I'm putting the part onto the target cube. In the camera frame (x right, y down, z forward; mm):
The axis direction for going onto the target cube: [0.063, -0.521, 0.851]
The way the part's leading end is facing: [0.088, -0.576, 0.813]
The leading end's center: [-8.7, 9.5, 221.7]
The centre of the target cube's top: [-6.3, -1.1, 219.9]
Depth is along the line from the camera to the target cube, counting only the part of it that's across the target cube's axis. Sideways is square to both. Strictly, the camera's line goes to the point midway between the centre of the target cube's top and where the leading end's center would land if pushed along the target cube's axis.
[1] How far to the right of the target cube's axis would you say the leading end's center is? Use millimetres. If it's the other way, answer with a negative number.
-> -0.5

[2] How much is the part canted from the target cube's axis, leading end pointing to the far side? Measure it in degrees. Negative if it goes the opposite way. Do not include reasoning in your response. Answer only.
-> -4

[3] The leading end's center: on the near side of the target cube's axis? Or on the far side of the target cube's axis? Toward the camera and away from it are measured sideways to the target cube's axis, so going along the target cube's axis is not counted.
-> Far side

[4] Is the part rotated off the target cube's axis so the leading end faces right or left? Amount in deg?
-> Right, 1 degree
